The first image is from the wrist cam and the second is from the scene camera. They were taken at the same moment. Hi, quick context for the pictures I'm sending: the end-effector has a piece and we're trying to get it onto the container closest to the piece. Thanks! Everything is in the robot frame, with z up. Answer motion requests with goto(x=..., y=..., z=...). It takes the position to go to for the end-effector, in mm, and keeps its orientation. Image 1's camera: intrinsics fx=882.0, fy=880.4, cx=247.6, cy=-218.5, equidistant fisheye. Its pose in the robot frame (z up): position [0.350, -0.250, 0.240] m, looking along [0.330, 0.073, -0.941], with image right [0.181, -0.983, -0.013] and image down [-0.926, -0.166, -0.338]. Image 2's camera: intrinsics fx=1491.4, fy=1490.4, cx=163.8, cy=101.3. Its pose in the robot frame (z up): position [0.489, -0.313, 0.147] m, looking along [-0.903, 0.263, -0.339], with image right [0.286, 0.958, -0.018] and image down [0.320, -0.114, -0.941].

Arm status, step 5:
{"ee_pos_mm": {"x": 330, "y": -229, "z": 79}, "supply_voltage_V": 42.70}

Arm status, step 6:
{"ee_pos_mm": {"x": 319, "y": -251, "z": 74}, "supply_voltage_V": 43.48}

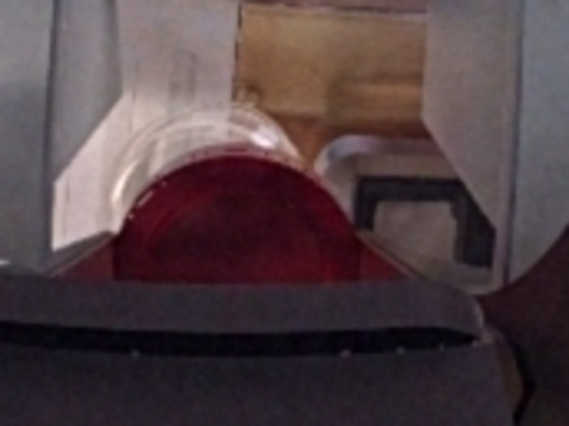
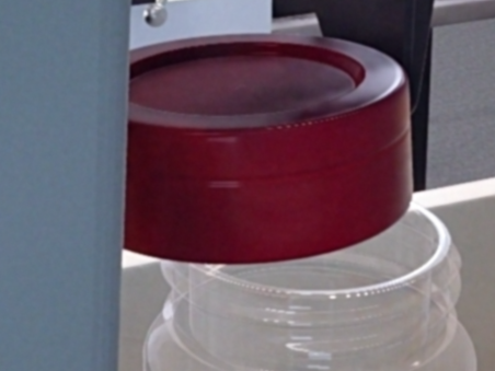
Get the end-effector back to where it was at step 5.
goto(x=330, y=-229, z=79)
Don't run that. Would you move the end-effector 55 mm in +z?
goto(x=319, y=-251, z=129)
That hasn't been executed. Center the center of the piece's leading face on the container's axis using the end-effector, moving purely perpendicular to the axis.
goto(x=324, y=-243, z=74)
